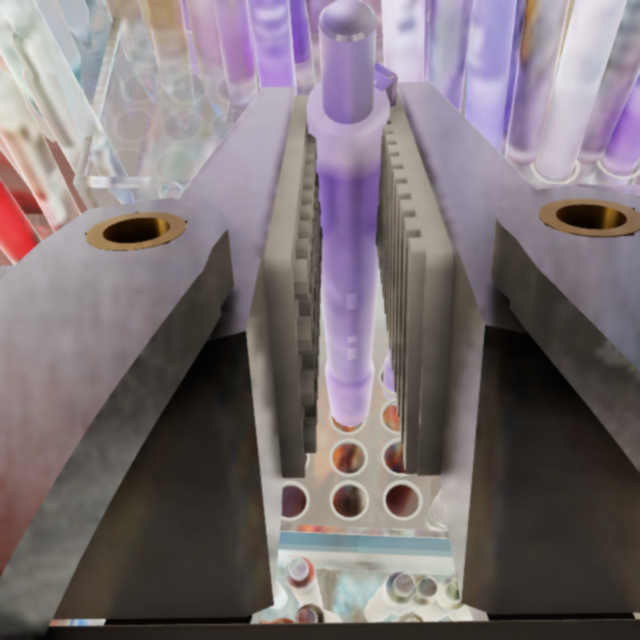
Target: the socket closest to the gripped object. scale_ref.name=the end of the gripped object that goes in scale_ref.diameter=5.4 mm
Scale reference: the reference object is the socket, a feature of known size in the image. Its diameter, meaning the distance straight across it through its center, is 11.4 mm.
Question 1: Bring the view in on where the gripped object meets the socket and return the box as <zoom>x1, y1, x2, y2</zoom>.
<zoom>280, 360, 430, 510</zoom>
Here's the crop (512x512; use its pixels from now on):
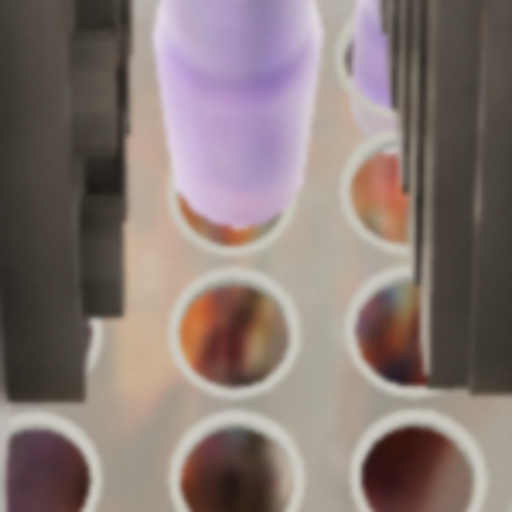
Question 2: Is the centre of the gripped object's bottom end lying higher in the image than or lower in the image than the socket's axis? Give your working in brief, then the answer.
Leading end at [239, 221], socket at [234, 332]
Gap along the axis ≈ 54.0 mm
Pushed straight in, it lands at [239, 370]
Its miss has a component of 38.7 px toward the bottom of the picture
Scale that way ≈ 9.59 px/mm
Offset = 38.7 / 9.59 = 4.0 mm
So: lower
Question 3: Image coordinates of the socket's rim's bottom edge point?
[235, 388]
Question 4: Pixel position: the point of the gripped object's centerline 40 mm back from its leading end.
[237, 55]
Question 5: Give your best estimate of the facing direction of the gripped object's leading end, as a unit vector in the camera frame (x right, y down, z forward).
[0.04, 0.42, 0.91]
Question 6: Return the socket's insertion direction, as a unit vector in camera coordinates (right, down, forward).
[0.04, 0.42, 0.91]
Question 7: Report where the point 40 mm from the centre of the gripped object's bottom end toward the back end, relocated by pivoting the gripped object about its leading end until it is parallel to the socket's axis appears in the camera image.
[238, 54]
